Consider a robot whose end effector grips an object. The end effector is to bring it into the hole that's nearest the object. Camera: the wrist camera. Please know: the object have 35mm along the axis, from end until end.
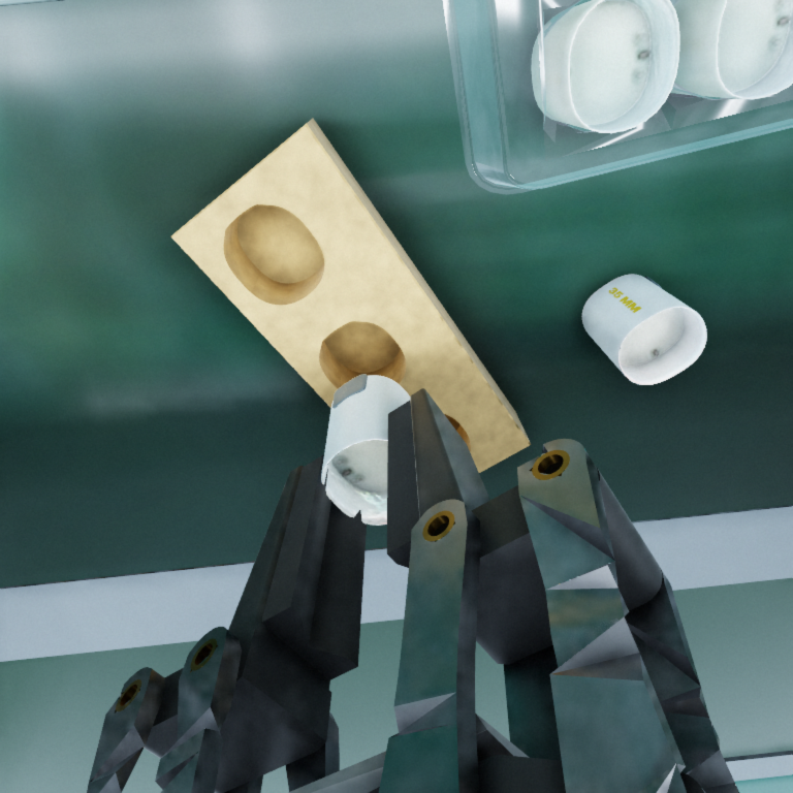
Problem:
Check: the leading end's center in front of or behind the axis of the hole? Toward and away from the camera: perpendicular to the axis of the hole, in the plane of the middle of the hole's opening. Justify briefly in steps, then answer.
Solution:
Leading end at (375, 412), hole at (362, 362)
Gap along the axis ≈ 22.0 mm
Pushed straight in, it lands at (373, 378)
Its miss has a component of 17.0 px away from the viewer
Scale that way ≈ 2.44 px/mm
Offset = 17.0 / 2.44 = 7.0 mm
Answer: Behind
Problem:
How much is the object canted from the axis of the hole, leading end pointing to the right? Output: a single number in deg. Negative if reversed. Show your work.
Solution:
Leading end at (375, 412)
30 mm back along its center line: (376, 470)
If it were straight, that would be at (378, 471)
The difference has a component of 2.0 px to the left
At about 3.61 px/mm, that's 2.0 / 3.61 = 0.6 mm
Its back end leans asin(0.6 / 30) = 1° that way, so its leading end points to the right
Answer: 1
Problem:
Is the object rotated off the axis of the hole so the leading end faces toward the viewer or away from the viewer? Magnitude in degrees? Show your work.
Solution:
If it were straight, the object would be seen about 33° from end-on
It's seen about 33° from end-on
Its back end leans 33 - 33 = 0°
Answer: 0 deg
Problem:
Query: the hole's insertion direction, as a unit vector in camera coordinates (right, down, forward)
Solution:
[-0.06, -0.52, 0.85]
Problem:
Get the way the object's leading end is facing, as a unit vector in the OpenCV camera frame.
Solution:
[-0.05, -0.52, 0.86]
